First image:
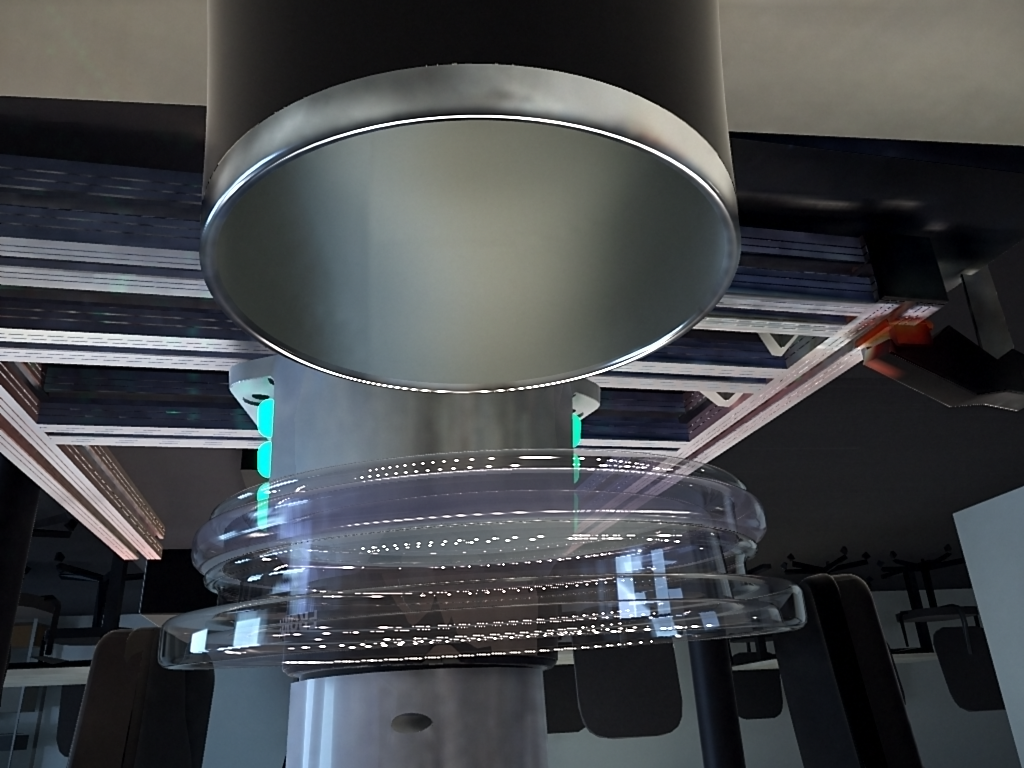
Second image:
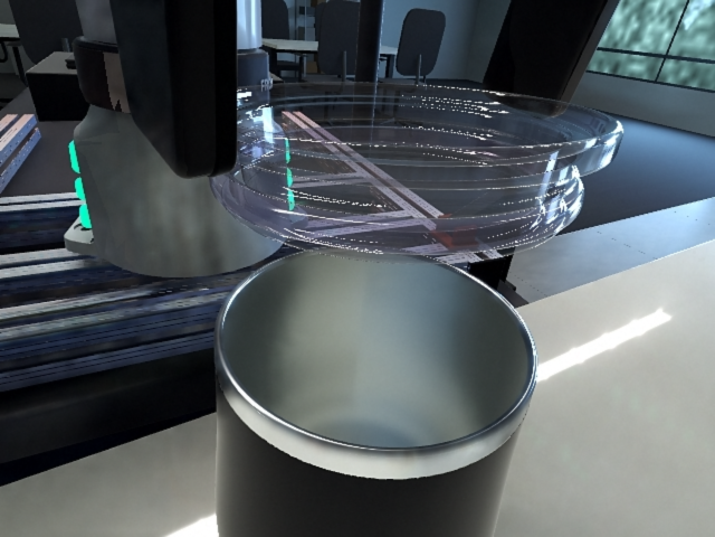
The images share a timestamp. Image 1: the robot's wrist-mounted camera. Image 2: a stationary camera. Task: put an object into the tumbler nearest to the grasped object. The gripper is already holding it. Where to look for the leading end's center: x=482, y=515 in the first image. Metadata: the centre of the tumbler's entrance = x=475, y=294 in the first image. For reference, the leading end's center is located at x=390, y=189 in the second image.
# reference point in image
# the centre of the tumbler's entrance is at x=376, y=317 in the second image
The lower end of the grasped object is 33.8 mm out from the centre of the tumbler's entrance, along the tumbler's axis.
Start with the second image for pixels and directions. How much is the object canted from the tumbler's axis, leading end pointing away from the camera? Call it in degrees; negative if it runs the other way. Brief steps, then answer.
Leading end at x=390, y=189
10 mm back along its center line: x=394, y=141
If it were straight, that would be at x=396, y=141
The difference has a component of 0.4 px further from the camera
At about 1.24 px/mm, that's 0.4 / 1.24 = 0.3 mm
Its tail end leans asin(0.3 / 10) = 2° that way, so its leading end points nearer to the camera
=> -2
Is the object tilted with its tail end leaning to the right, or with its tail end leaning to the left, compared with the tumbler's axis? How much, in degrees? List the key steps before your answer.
Leading end at x=390, y=189
10 mm back along its center line: x=394, y=141
If it were straight, that would be at x=396, y=141
The difference has a component of 2.5 px to the left
At about 4.98 px/mm, that's 2.5 / 4.98 = 0.5 mm
Its tail end leans asin(0.5 / 10) = 3° that way, so its leading end points to the right
=> left, 3°
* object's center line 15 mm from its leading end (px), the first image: x=488, y=630
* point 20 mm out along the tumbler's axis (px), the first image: x=479, y=417
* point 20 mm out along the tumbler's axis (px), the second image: x=385, y=247
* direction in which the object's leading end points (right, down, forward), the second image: [-0.03, 0.88, 0.48]
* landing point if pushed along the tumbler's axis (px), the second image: x=374, y=315
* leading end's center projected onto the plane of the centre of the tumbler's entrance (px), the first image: x=475, y=296
